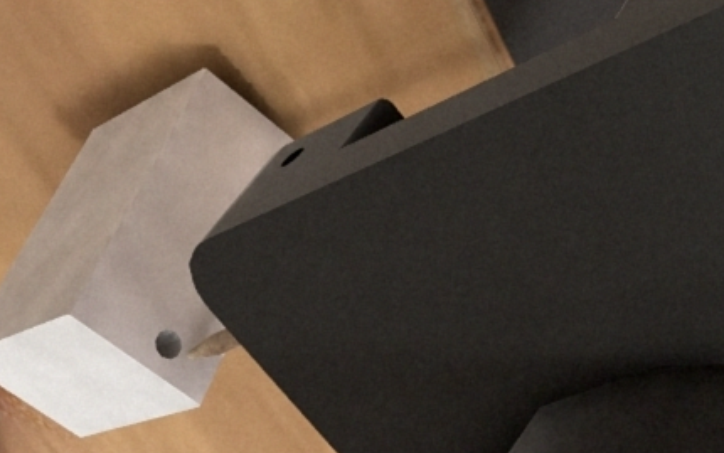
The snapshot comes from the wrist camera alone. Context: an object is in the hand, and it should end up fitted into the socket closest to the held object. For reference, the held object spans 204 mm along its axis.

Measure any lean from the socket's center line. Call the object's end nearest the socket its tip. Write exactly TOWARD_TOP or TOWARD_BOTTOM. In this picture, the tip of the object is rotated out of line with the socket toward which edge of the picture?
TOWARD_BOTTOM
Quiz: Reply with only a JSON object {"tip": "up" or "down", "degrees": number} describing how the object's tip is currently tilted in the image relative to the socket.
{"tip": "down", "degrees": 4}
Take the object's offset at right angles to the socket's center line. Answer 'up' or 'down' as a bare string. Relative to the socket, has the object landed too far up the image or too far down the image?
down
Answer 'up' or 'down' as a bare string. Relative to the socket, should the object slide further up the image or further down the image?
up
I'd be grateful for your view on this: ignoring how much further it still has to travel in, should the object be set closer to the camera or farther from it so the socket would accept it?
closer
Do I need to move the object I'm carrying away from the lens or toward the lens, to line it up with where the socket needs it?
I need to move it toward the lens.
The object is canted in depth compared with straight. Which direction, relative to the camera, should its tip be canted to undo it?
Away from the camera
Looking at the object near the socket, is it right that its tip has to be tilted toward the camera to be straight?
No
